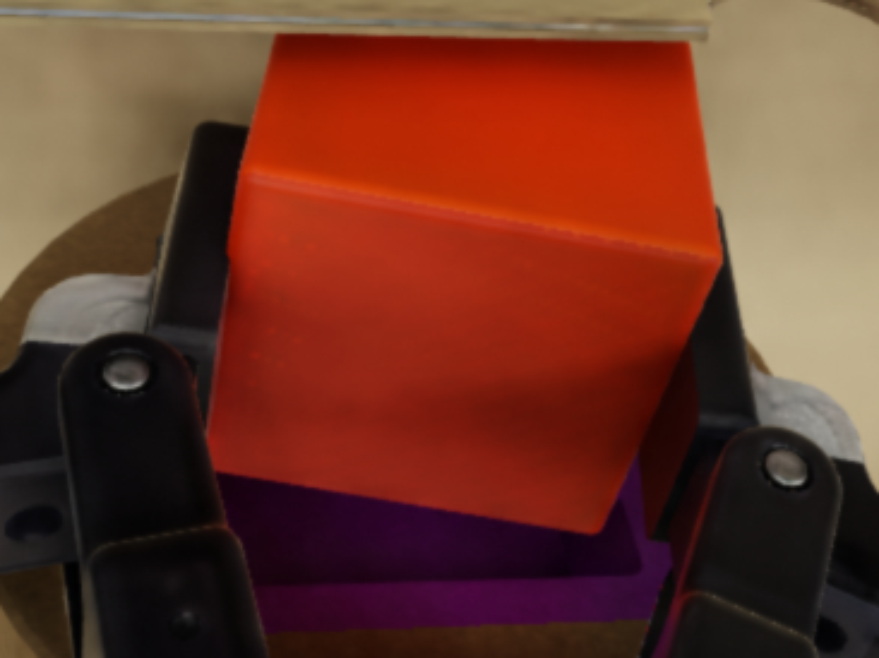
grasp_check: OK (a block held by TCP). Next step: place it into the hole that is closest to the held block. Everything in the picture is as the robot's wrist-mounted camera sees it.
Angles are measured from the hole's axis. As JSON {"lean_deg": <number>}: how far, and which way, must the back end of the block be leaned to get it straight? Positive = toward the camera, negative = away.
{"lean_deg": -2.8}
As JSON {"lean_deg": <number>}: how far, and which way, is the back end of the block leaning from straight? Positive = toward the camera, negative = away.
{"lean_deg": 2.8}
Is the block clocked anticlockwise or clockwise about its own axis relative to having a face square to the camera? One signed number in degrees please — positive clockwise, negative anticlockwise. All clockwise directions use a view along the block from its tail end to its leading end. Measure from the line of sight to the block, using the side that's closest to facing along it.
-7.4
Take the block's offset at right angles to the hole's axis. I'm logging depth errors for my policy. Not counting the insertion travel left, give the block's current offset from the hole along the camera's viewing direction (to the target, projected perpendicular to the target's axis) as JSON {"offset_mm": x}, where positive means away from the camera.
{"offset_mm": 5.4}
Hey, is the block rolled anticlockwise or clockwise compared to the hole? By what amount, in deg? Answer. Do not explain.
clockwise, 11.9 degrees
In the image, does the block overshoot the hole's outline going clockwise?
Yes.
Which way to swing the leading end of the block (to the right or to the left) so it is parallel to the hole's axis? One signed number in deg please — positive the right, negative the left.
1.5
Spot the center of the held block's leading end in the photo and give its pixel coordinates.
[413, 349]
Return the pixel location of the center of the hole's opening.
[403, 406]
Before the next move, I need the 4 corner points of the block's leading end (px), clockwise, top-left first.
[258, 190], [589, 251], [600, 542], [190, 473]
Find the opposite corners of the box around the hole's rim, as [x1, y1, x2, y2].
[197, 263, 646, 587]
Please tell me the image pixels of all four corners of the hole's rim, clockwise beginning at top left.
[197, 263], [549, 271], [646, 575], [207, 587]
